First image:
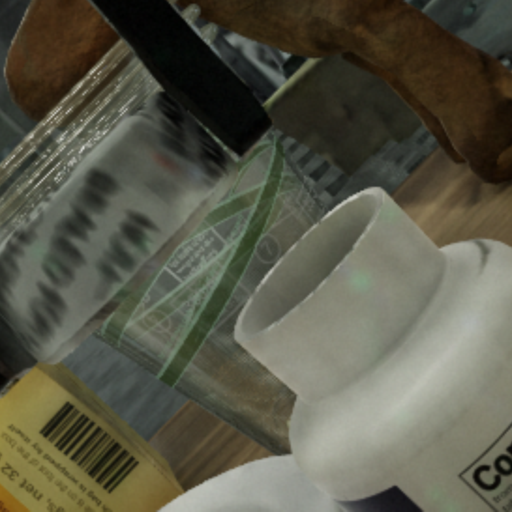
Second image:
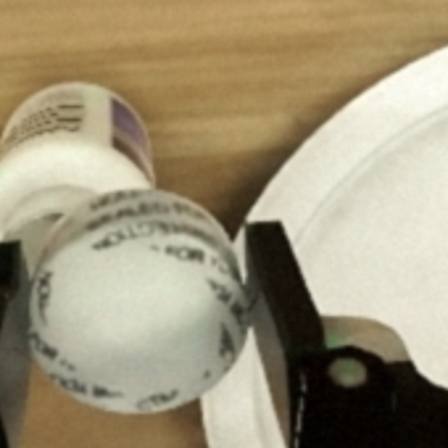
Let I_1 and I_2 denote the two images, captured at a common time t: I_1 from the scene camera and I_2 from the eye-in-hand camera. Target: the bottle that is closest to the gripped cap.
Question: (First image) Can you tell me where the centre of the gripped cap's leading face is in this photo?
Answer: (146, 269)
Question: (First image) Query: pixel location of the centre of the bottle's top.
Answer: (307, 262)
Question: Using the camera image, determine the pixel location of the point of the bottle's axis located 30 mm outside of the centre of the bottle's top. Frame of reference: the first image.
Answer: (161, 122)
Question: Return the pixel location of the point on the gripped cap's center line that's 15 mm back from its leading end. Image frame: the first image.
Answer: (70, 195)
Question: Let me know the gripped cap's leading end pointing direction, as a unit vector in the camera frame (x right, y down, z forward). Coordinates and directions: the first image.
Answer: [0.71, 0.70, 0.03]
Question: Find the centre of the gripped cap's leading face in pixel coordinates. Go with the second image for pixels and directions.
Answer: (135, 274)
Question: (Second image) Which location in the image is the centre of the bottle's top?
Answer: (62, 274)
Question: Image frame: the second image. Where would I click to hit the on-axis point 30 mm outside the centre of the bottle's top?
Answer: (53, 351)
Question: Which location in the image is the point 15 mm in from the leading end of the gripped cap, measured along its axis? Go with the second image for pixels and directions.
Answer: (138, 321)
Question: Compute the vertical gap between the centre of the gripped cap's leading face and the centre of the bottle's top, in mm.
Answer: 17.5 mm
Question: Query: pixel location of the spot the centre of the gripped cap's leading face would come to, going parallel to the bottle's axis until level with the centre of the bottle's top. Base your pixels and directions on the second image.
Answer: (132, 236)
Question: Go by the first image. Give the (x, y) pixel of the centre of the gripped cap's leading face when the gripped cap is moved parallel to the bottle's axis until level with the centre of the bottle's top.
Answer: (235, 352)
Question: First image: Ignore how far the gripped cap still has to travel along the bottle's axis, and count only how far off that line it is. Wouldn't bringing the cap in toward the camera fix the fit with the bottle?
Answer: No
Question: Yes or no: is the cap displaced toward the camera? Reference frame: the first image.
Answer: Yes
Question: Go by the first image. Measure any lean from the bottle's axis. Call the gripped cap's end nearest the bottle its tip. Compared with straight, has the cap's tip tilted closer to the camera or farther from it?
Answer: Closer to the camera.
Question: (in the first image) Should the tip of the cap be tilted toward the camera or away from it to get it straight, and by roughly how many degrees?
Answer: Away from the camera, 5.3°
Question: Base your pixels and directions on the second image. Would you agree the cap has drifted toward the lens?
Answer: Yes
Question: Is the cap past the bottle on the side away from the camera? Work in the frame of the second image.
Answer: No
